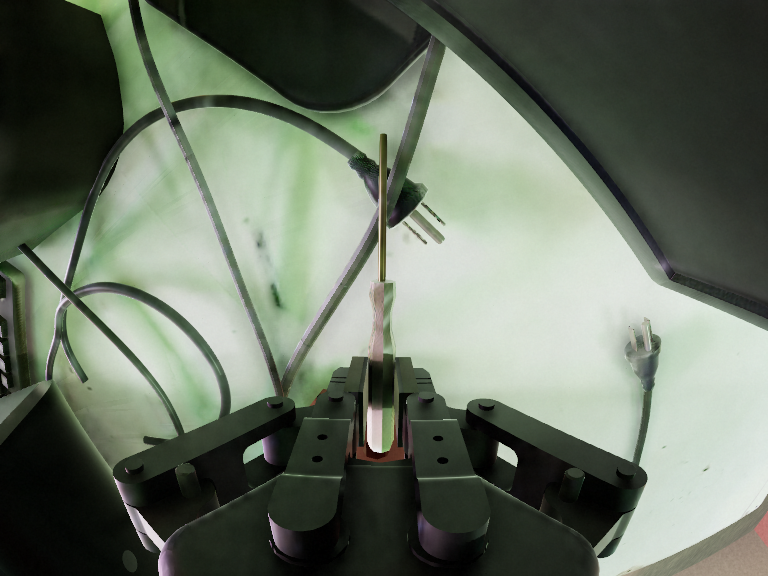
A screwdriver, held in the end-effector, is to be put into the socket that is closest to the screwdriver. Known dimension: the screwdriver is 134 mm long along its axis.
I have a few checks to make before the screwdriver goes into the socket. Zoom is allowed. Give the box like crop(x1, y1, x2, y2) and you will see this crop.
crop(310, 360, 470, 520)
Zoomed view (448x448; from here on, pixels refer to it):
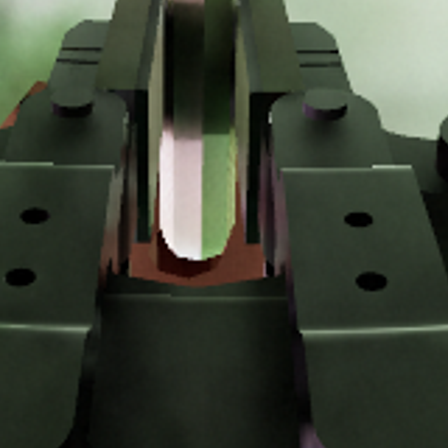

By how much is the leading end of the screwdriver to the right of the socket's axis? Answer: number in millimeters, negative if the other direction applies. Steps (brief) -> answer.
Leading end at (197, 241), socket at (185, 250)
Gap along the axis ≈ 8.3 mm
Pushed straight in, it lands at (197, 277)
Its miss has a component of 11.5 px to the right
Scale that way ≈ 5.92 px/mm
Offset = 11.5 / 5.92 = 1.9 mm
Answer: 1.9

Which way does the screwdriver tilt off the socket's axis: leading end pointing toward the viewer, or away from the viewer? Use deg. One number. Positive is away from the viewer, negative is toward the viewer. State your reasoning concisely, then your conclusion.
Leading end at (197, 241)
30 mm back along its center line: (197, 78)
If it were straight, that would be at (197, 91)
The difference has a component of 15.1 px away from the viewer
At about 3.65 px/mm, that's 15.1 / 3.65 = 4.1 mm
Its rear end leans asin(4.1 / 30) = 8° that way, so its leading end points toward the viewer
Answer: -8

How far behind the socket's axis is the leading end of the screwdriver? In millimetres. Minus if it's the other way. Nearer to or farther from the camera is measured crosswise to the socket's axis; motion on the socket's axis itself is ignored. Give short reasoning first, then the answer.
Leading end at (197, 241), socket at (185, 250)
Gap along the axis ≈ 8.3 mm
Pushed straight in, it lands at (197, 277)
Its miss has a component of 26.9 px toward the viewer
Scale that way ≈ 3.92 px/mm
Offset = 26.9 / 3.92 = 6.9 mm
Answer: -6.9

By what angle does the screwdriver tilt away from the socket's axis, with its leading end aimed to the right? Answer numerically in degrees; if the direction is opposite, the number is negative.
0

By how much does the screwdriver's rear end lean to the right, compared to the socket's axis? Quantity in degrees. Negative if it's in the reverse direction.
0

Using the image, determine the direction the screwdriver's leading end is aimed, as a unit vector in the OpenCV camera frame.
[-0.01, 0.98, 0.17]

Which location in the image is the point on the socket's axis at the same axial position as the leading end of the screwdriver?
(185, 215)
